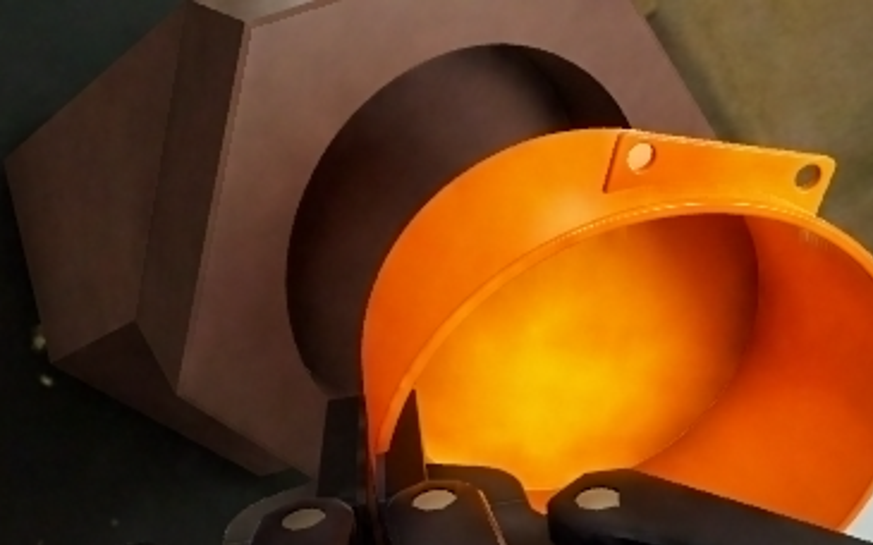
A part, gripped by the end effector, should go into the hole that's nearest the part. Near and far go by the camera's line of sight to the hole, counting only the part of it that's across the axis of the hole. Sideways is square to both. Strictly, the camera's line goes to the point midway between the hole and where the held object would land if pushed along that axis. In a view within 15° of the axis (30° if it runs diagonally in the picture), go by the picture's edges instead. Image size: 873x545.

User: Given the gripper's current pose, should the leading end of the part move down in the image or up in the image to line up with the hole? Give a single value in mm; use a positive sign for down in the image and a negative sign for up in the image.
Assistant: -1.8

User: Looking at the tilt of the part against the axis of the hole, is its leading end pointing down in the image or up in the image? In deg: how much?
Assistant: up, 14 degrees

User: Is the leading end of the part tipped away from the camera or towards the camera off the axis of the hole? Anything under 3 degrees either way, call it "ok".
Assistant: away

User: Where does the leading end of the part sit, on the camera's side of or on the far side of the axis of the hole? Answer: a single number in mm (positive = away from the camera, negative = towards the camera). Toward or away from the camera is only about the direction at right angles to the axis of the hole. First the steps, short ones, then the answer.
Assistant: Leading end at [568, 329], hole at [483, 262]
Gap along the axis ≈ 27.1 mm
Pushed straight in, it lands at [494, 280]
Its miss has a component of 19.7 px away from the camera
Scale that way ≈ 3.76 px/mm
Offset = 19.7 / 3.76 = 5.2 mm
So: 5.2
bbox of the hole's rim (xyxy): [286, 44, 646, 444]
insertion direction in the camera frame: [-0.48, -0.43, 0.77]
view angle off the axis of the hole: 37 degrees
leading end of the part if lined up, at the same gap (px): [556, 310]
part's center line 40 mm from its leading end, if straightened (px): [715, 427]
